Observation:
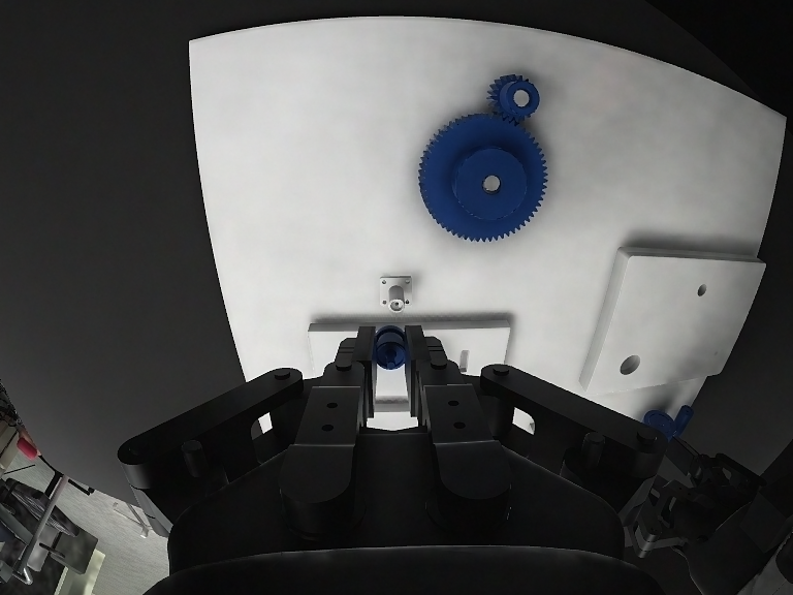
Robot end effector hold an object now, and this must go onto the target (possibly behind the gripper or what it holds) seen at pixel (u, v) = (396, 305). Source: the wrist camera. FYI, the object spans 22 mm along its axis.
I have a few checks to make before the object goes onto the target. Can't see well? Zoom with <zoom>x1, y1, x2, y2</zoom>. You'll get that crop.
<zoom>330, 280, 460, 410</zoom>
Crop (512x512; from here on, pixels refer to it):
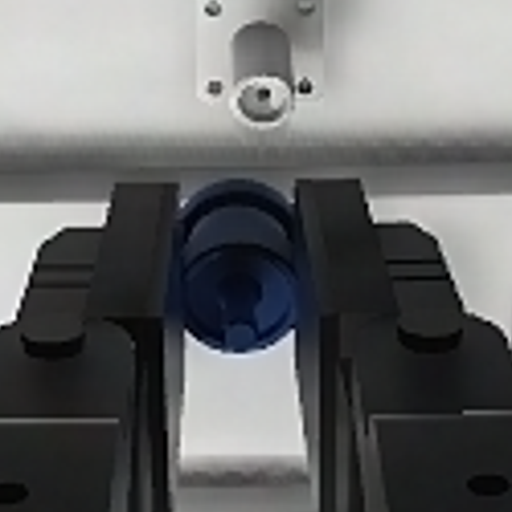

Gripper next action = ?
Swing the object's rear end 9 deg away from the camera, pivoting on its leading end. Move the object 3.8 mm right and 0.7 mm towards the camera. Then guide it straight on.

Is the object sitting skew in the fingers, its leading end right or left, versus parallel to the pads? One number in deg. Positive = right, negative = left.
0

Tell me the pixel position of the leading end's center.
(237,234)

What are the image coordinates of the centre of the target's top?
(263,102)

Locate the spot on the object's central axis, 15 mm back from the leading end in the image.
(239,299)

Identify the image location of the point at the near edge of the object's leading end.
(234,176)

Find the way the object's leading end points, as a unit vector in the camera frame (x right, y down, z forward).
[-0.02, -0.35, 0.94]

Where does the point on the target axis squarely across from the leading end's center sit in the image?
(271,228)

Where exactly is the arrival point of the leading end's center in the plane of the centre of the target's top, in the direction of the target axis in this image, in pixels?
(234,108)

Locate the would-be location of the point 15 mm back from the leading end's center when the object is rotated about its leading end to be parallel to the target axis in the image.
(240,317)
